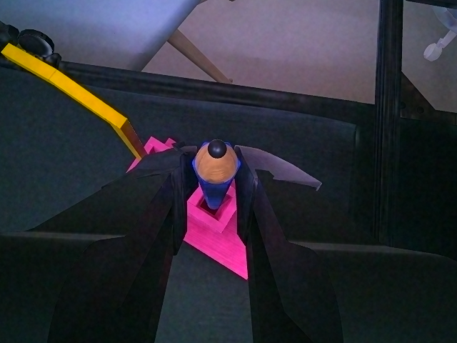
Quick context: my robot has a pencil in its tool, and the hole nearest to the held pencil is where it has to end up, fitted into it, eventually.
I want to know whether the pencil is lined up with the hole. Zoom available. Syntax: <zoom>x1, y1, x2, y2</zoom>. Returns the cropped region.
<zoom>170, 150, 270, 250</zoom>
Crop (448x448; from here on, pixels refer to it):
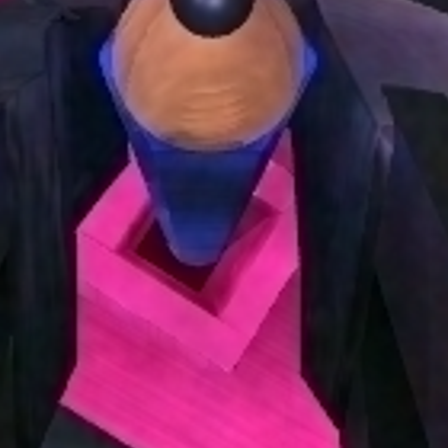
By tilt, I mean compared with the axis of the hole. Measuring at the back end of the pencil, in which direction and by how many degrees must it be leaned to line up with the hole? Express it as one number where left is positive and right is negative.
-3°
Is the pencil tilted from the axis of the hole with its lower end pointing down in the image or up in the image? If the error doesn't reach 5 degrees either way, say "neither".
neither
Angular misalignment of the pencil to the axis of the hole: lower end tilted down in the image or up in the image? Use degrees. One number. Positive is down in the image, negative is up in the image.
-1
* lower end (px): (198, 234)
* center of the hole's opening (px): (198, 232)
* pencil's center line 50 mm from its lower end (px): (199, 215)
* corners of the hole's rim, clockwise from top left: (180, 151), (279, 213), (217, 315), (116, 251)
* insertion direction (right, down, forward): [-0.10, 0.16, 0.98]
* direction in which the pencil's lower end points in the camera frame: [-0.04, 0.14, 0.99]
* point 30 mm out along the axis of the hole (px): (211, 217)
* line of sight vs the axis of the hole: 6 degrees
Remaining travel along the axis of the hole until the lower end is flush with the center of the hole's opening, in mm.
Hard to tell from nearly end-on: about 0 to 20 mm. A look from the side would help.
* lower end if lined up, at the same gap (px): (199, 231)
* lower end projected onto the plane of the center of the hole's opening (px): (197, 235)
